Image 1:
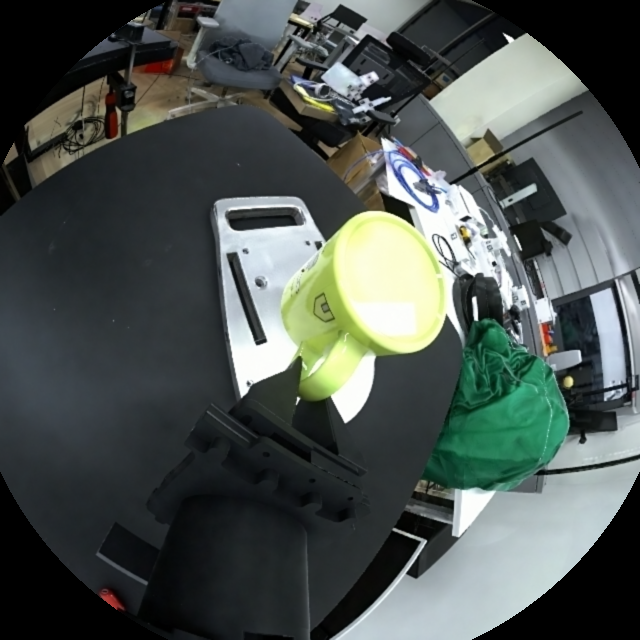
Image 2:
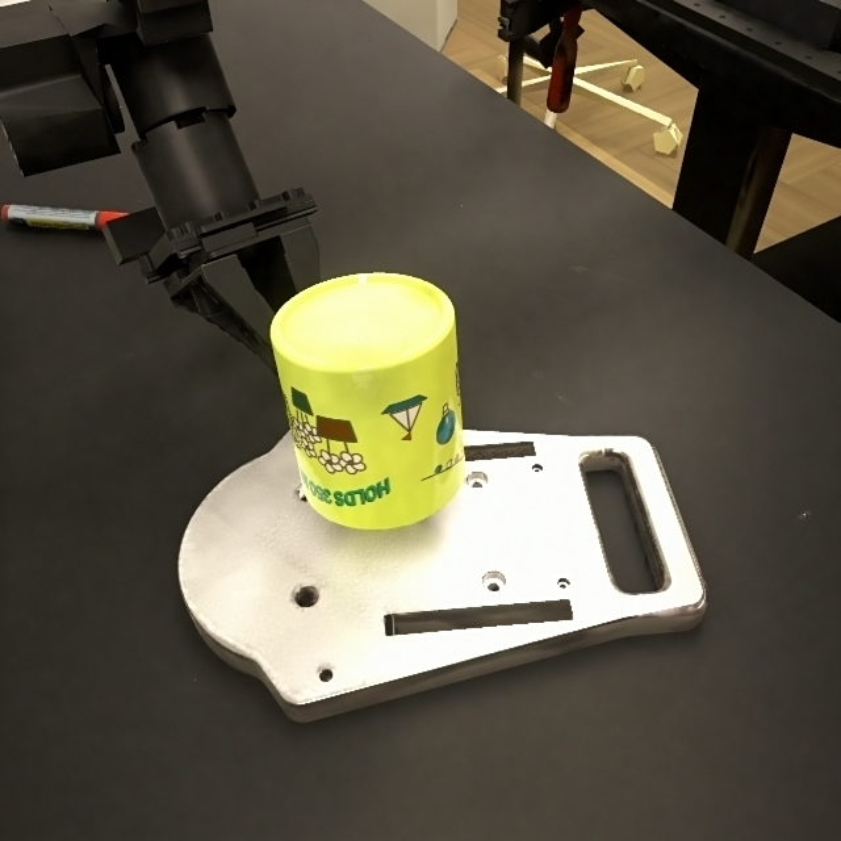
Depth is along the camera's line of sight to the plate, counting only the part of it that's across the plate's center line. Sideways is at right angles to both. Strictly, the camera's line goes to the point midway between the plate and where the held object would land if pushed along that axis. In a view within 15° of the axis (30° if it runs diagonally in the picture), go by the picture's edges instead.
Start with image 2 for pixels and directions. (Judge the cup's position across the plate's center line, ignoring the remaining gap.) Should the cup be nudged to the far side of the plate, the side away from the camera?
No
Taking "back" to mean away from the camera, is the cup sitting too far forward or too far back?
too far back
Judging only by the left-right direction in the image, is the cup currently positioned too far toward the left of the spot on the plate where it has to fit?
Yes
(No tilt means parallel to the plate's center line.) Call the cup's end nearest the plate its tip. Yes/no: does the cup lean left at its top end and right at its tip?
yes
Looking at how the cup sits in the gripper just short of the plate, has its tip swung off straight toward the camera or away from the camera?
Its tip has swung 9° toward the camera.
